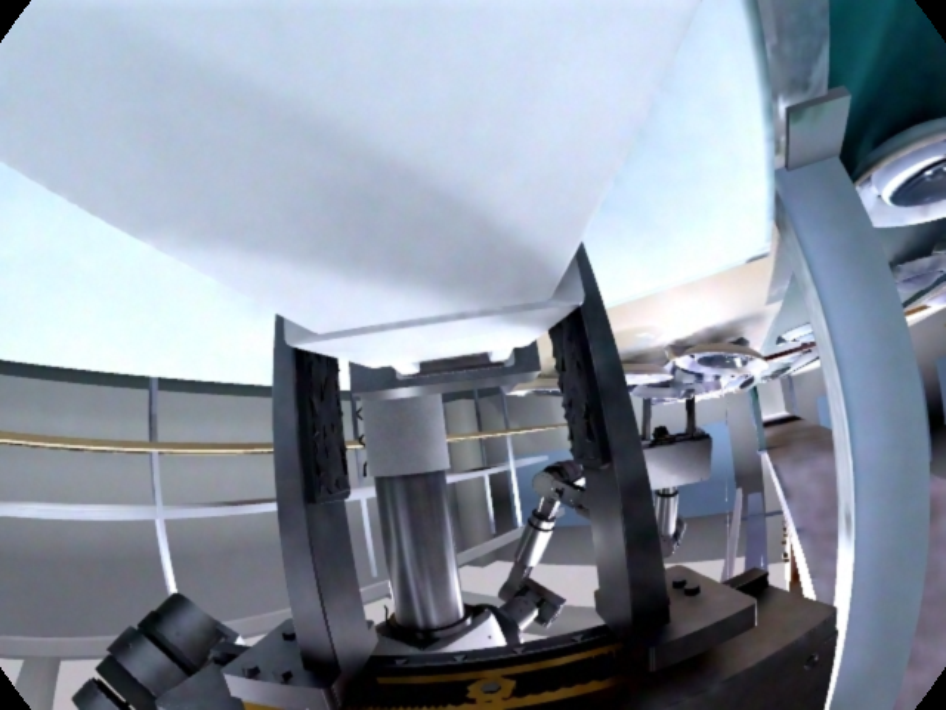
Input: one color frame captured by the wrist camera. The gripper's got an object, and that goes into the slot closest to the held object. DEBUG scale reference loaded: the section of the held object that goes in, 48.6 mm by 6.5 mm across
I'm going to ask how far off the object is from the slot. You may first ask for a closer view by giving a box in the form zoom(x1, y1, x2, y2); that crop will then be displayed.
zoom(160, 20, 640, 500)
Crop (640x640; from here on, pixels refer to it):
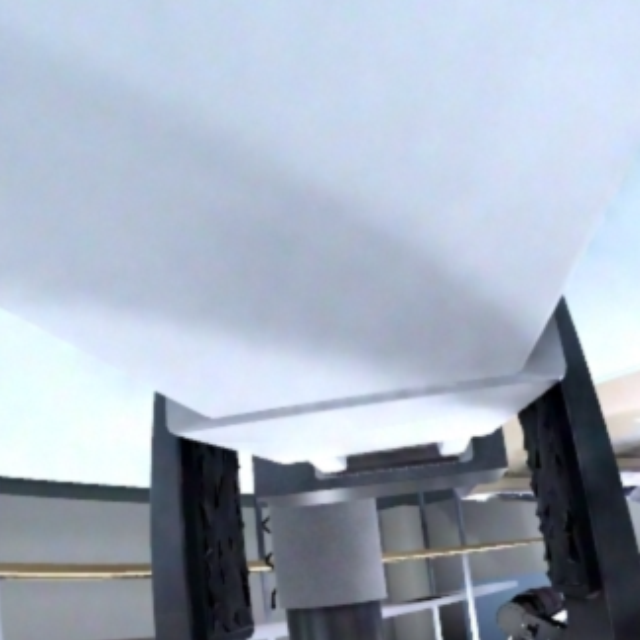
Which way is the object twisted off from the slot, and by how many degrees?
Counterclockwise, 2°
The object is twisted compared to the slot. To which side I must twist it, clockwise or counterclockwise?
Clockwise
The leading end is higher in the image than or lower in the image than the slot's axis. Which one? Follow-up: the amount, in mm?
0 mm
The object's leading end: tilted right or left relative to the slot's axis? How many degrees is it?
1° left
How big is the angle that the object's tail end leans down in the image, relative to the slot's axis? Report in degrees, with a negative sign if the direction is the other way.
+4
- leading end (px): (392, 454)
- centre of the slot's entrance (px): (393, 458)
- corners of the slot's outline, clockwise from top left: (322, 456), (462, 439), (465, 460), (323, 477)
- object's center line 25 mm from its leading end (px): (387, 441)
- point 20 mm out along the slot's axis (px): (388, 445)
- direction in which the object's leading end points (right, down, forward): [0.01, 0.16, 0.99]
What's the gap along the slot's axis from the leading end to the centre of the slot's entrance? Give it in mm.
Can't tell exactly when looking along the axis: probably 0 to 18 mm. A side view would help.
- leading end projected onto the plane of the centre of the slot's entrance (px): (393, 458)
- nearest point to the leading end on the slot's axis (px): (391, 453)
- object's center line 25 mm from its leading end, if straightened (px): (385, 435)
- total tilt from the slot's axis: 4°
